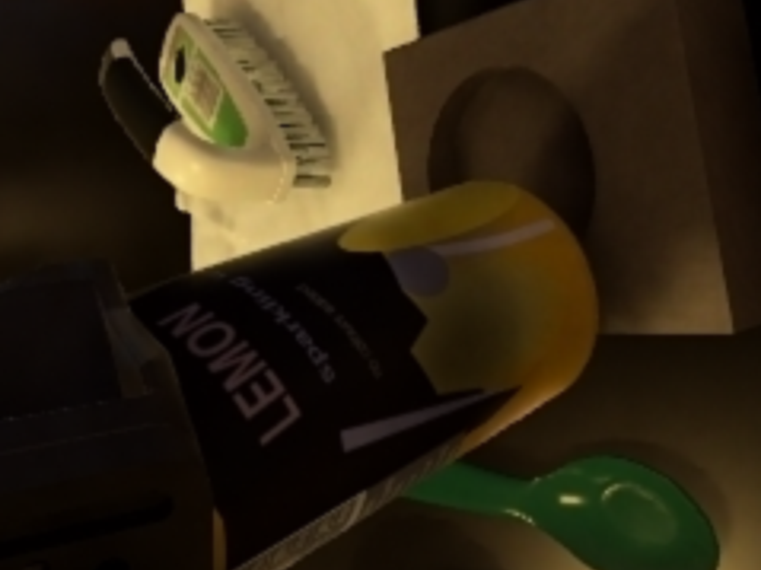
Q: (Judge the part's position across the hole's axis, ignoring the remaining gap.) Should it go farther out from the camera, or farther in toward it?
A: Farther out from the camera, 4.5 mm.
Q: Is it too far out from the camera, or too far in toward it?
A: Too far in toward the camera, 4.5 mm.
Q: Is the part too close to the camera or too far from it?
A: Too close
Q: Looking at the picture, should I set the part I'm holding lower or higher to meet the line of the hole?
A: higher
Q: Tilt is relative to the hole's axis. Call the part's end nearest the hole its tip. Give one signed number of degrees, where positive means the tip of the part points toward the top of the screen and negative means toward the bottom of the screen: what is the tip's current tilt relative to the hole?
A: 9
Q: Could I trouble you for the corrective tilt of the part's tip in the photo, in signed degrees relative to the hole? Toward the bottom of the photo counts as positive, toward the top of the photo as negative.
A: +9°
